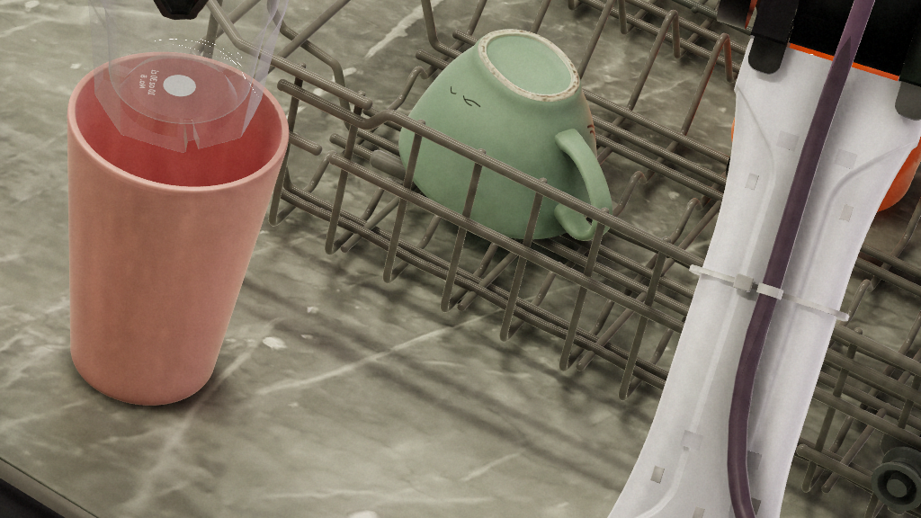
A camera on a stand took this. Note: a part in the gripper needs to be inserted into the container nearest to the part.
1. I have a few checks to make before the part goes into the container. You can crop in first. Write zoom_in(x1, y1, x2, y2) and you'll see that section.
zoom_in(0, 0, 350, 350)
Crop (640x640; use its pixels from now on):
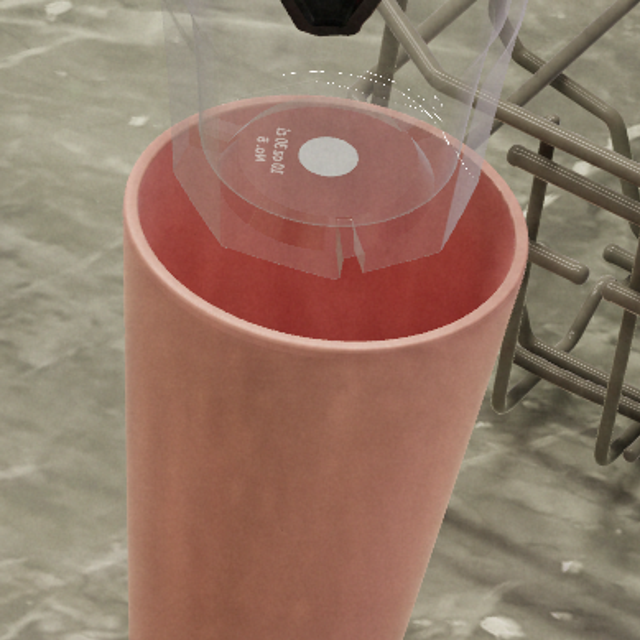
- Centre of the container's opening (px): [327, 218]
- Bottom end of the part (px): [326, 178]
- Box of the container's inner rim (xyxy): [138, 101, 515, 340]
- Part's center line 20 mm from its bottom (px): [333, 108]
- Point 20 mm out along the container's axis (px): [338, 145]
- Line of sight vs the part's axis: 48.9°
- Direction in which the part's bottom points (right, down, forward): [-0.13, 0.72, 0.68]
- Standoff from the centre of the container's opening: 0.0032 m
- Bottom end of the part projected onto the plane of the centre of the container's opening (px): [324, 189]

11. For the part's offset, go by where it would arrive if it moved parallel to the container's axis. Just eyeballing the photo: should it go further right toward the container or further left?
It should go further right.

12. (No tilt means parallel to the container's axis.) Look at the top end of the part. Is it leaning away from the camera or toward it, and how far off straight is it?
Toward the camera, 3.4 degrees

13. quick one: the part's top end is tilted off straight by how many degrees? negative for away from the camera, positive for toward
+3.4°

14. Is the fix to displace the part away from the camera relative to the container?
No

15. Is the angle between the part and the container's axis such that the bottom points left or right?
Right

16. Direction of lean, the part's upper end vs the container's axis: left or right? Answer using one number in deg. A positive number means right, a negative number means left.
-2.4
